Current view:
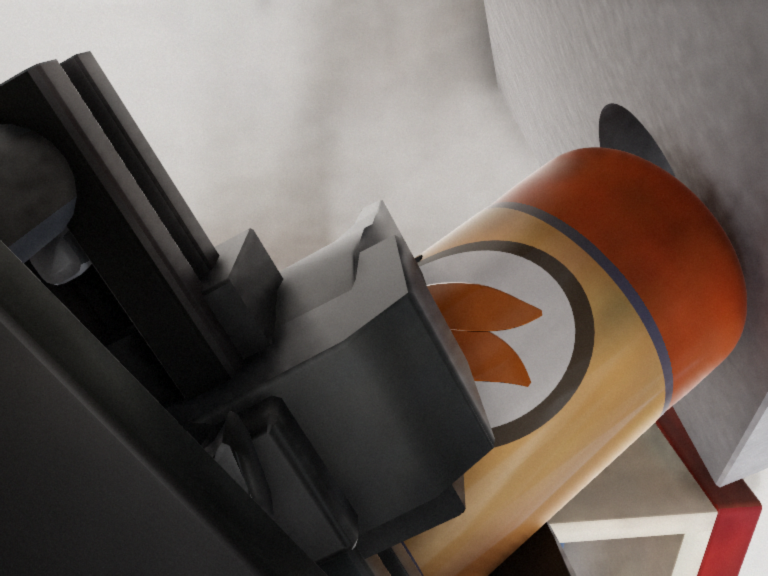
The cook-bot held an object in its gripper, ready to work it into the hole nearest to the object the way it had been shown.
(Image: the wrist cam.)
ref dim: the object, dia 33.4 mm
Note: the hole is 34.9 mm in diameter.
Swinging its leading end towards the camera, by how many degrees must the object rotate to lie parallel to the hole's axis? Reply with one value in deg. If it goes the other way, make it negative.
22

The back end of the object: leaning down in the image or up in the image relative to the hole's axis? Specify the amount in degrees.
13 degrees down

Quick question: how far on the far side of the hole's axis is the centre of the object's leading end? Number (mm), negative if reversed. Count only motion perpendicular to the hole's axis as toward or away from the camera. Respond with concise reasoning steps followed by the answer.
Leading end at (648, 246), hole at (650, 213)
Gap along the axis ≈ 6.2 mm
Pushed straight in, it lands at (692, 228)
Its miss has a component of 32.5 px towards the camera
Scale that way ≈ 2.16 px/mm
Offset = 32.5 / 2.16 = 15.0 mm
Answer: -15.0

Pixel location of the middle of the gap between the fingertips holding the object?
(388, 415)

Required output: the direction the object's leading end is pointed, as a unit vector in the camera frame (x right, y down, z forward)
[0.77, -0.55, 0.33]

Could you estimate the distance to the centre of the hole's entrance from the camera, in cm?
13.1 cm

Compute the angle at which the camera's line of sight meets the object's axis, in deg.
55
